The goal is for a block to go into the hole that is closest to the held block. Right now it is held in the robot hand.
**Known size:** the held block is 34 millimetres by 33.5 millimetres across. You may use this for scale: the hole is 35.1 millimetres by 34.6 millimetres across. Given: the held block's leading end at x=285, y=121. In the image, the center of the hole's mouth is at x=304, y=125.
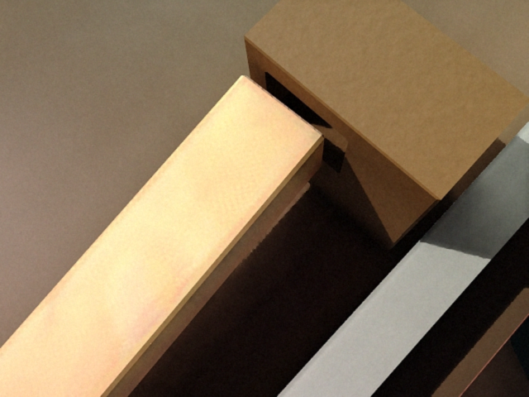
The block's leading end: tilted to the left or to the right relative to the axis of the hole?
Left
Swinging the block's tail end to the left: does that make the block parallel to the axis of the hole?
Yes
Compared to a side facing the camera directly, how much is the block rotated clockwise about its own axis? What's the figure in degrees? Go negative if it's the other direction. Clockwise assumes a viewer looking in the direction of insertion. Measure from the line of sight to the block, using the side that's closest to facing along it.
-14
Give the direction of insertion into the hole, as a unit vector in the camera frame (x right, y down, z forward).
[0.69, -0.71, 0.15]
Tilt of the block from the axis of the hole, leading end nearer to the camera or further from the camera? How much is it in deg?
Nearer, 1°
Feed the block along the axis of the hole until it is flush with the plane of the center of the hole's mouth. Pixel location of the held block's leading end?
x=291, y=116
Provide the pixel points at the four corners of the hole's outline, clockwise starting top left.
x=264, y=69, x=348, y=140, x=339, y=174, x=269, y=113
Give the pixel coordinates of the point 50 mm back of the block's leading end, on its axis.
x=188, y=234
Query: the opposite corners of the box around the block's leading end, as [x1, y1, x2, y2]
[242, 71, 326, 165]
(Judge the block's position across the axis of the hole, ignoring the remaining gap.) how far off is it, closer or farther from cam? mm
farther, 3 mm
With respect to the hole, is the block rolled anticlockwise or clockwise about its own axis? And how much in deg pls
Clockwise, 1°
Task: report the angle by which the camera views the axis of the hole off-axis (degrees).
74°
